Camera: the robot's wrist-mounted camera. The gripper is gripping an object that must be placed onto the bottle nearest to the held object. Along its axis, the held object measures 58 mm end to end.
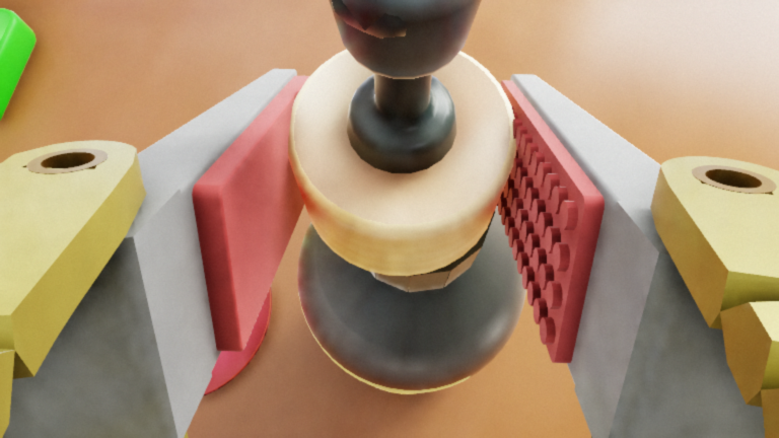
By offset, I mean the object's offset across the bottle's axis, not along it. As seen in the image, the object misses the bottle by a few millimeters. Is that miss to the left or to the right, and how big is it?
To the left, 4.0 mm
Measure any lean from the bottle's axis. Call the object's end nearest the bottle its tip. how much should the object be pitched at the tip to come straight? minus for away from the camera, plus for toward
-5.0°
